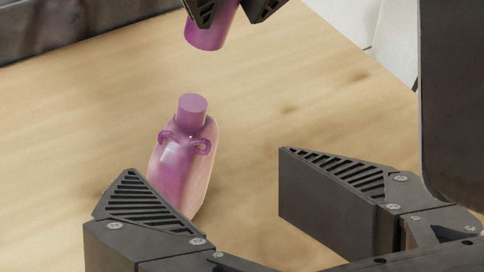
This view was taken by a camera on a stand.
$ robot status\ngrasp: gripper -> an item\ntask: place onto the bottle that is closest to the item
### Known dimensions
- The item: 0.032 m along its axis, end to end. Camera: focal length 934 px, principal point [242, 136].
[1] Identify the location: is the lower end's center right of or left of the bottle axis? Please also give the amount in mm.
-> left, 0.2 mm

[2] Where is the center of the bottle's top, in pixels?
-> [193, 102]

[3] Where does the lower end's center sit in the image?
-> [203, 38]

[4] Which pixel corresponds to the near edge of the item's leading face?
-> [201, 51]

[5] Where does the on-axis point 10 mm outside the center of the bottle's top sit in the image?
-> [196, 82]

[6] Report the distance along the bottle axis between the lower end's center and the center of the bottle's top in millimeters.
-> 31.4 mm

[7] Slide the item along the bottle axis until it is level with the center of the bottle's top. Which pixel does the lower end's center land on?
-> [192, 105]
